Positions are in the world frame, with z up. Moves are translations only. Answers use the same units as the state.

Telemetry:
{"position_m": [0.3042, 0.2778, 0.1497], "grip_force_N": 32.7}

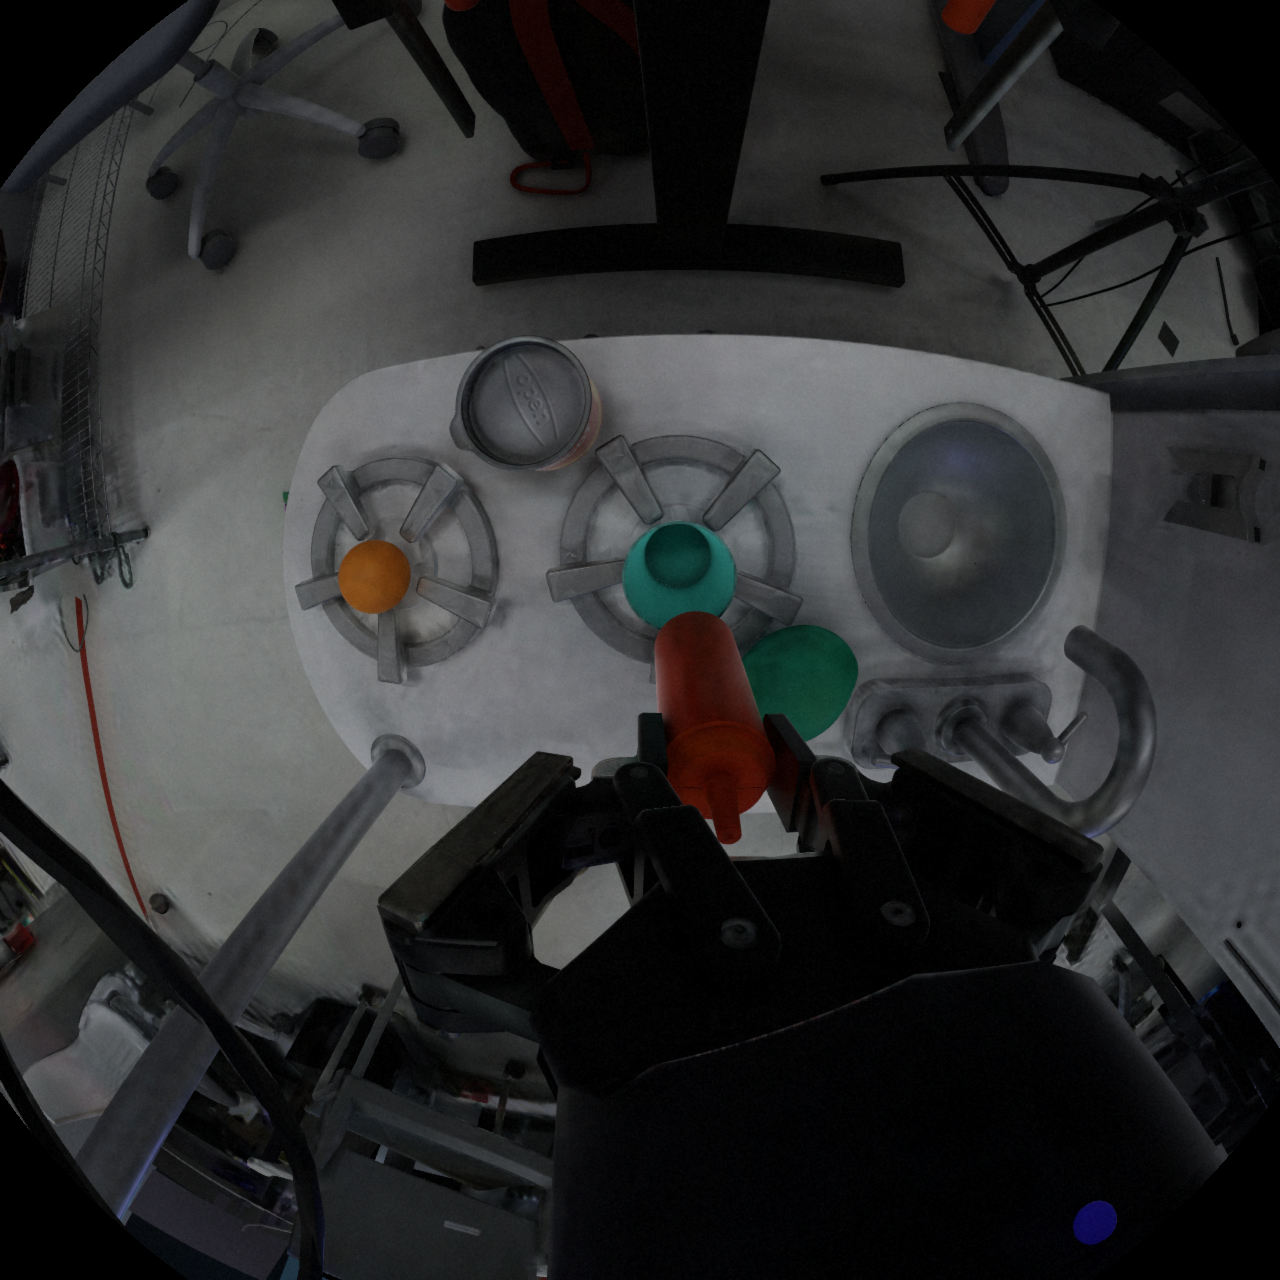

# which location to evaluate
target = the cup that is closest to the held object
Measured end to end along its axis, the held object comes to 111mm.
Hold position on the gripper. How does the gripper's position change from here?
[0.0000, 0.0000, 0.0000]
